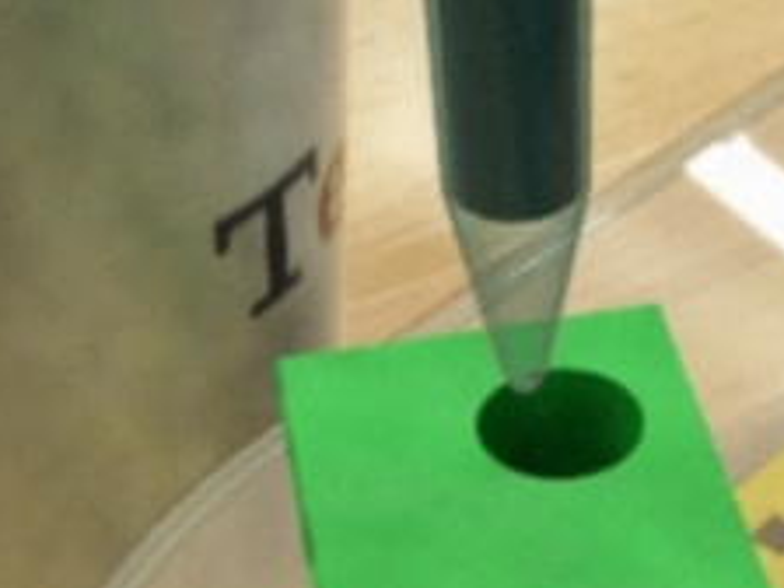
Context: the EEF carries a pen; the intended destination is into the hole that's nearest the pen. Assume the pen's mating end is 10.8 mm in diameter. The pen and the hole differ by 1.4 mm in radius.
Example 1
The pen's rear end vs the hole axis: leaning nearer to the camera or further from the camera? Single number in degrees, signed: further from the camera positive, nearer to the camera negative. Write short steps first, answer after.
Leading end at (524, 384)
20 mm back along its center line: (515, 159)
If it were straight, that would be at (514, 160)
The difference has a component of 1.0 px further from the camera
At about 8.26 px/mm, that's 1.0 / 8.26 = 0.1 mm
Its rear end leans asin(0.1 / 20) = 0° that way
Final answer: 0
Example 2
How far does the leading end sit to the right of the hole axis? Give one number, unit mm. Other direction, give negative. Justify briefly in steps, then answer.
Leading end at (524, 384), hole at (560, 422)
Gap along the axis ≈ 6.5 mm
Pushed straight in, it lands at (527, 448)
Its miss has a component of 33.8 px to the left
Scale that way ≈ 12.58 px/mm
Offset = 33.8 / 12.58 = 2.7 mm
Final answer: -2.7
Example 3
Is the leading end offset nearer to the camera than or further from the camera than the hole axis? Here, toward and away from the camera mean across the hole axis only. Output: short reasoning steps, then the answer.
Leading end at (524, 384), hole at (560, 422)
Gap along the axis ≈ 6.5 mm
Pushed straight in, it lands at (527, 448)
Its miss has a component of 24.2 px nearer to the camera
Scale that way ≈ 8.33 px/mm
Offset = 24.2 / 8.33 = 2.9 mm
Final answer: nearer
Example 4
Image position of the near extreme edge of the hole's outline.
(562, 479)
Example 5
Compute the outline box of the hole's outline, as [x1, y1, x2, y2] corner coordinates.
[475, 368, 644, 479]
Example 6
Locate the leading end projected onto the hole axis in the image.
(558, 359)
